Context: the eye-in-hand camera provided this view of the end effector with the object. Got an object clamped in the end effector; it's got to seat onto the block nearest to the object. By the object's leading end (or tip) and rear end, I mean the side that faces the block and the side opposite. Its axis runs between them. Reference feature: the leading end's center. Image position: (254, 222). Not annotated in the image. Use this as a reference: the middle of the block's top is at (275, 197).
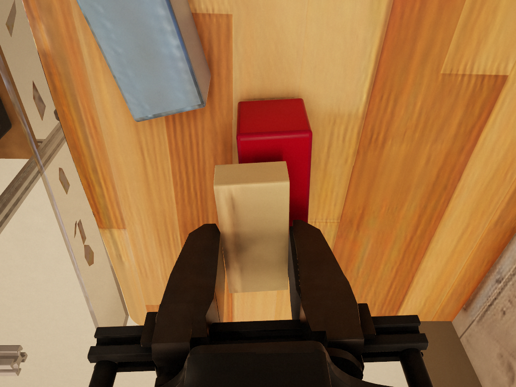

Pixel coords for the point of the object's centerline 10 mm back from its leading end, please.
(255, 240)

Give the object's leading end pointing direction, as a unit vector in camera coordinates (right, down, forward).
[-0.04, -0.63, 0.77]

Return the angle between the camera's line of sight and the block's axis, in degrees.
40 deg

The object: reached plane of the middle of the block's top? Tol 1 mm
no

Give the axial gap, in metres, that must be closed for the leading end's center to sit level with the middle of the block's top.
0.0106 m

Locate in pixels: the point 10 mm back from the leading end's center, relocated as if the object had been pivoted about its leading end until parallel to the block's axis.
(254, 240)

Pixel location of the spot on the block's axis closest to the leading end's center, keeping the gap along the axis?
(277, 213)

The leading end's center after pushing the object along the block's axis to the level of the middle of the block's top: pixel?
(254, 205)

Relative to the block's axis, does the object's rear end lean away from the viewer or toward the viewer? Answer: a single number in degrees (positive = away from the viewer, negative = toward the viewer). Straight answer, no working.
0

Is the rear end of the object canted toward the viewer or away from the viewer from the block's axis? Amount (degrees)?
0 deg

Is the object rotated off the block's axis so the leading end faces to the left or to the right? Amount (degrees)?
left, 1 deg

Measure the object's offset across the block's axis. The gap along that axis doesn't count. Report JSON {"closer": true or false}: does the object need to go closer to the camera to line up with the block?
{"closer": true}
